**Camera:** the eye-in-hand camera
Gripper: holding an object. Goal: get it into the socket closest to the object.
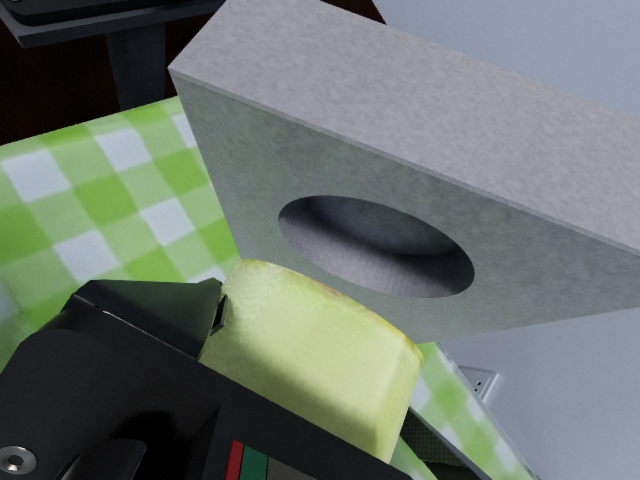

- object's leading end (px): (324, 315)
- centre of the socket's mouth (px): (367, 256)
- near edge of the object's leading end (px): (329, 286)
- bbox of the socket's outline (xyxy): [278, 195, 474, 298]
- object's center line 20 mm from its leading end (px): (301, 360)
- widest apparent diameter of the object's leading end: 210 px
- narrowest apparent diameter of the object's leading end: 43 px
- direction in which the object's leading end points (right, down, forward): [0.46, -0.80, 0.39]
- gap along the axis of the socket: 30 mm
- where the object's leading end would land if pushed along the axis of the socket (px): (347, 252)
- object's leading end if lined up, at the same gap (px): (345, 321)
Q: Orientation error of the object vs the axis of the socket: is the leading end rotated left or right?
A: right
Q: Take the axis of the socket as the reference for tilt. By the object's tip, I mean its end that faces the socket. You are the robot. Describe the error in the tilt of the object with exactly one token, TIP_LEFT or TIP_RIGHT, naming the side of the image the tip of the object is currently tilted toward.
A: TIP_RIGHT
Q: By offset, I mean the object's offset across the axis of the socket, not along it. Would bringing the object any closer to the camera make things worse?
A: No
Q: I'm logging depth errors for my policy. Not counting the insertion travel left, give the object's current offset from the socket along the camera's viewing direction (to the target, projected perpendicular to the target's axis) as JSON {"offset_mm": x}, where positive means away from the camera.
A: {"offset_mm": 3}
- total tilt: 6°
